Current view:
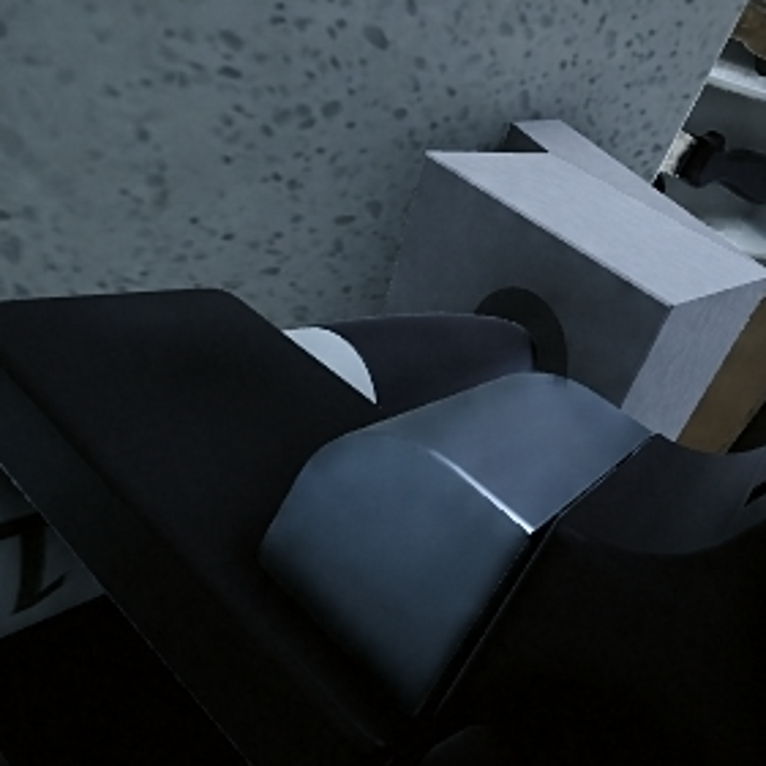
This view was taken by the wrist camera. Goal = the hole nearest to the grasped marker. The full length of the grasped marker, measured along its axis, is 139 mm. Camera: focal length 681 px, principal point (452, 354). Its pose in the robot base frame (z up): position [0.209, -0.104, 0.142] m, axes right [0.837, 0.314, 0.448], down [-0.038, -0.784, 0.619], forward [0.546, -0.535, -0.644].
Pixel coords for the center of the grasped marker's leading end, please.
(506, 357)
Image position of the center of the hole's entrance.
(512, 357)
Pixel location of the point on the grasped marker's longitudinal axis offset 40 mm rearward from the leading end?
(372, 396)
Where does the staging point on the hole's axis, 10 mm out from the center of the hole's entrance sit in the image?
(476, 368)
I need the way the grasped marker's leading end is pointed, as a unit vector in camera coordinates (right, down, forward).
[0.52, -0.13, 0.84]
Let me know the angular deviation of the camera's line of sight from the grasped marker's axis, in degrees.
28 deg
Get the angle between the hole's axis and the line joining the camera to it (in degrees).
42 deg
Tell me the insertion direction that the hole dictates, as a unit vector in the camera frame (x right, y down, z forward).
[0.70, -0.19, 0.69]
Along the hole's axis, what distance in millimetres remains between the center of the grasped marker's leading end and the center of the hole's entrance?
1.9 mm
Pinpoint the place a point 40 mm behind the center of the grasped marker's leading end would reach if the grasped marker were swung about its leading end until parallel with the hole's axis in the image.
(328, 411)
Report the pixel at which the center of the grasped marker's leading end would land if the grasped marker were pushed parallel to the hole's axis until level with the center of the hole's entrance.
(513, 355)
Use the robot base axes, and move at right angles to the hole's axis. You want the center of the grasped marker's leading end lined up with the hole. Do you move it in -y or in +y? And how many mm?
-y, 0.4 mm
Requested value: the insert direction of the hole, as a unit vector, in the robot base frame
[0.97, 0.00, -0.25]
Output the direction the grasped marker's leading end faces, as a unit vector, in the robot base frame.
[0.90, -0.19, -0.39]
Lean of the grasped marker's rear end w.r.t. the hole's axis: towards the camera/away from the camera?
Towards
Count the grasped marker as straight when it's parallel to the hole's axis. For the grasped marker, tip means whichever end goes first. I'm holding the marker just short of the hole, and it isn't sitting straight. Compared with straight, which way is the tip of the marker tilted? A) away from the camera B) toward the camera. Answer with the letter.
A
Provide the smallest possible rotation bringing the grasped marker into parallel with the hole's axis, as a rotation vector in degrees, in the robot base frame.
[3, -9, 11]
